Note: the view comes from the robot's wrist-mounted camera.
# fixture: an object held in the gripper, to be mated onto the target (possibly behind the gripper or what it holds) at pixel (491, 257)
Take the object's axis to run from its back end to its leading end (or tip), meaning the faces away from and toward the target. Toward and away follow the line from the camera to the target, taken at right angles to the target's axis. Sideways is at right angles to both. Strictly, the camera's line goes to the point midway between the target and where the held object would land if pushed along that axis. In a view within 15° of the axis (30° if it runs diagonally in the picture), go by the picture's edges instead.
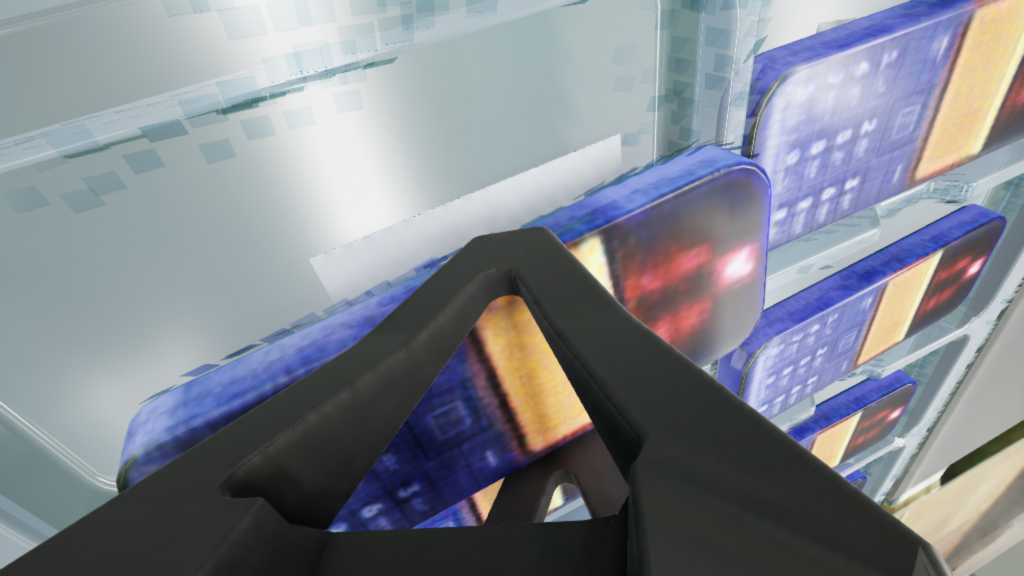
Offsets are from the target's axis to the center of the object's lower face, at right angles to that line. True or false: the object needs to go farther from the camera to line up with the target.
False

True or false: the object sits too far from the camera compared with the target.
True

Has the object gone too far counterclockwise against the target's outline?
Yes

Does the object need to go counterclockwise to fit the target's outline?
No

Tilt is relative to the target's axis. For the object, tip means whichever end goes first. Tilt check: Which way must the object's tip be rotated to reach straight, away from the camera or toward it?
The tip must be rotated 4° toward the camera.

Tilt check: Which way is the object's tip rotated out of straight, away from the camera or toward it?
The tip is rotated 4° away from the camera.

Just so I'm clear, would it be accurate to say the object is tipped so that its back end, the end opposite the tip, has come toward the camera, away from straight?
Yes

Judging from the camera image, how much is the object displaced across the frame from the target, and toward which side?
5 mm toward the left

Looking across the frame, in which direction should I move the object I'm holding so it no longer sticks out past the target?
To the right.
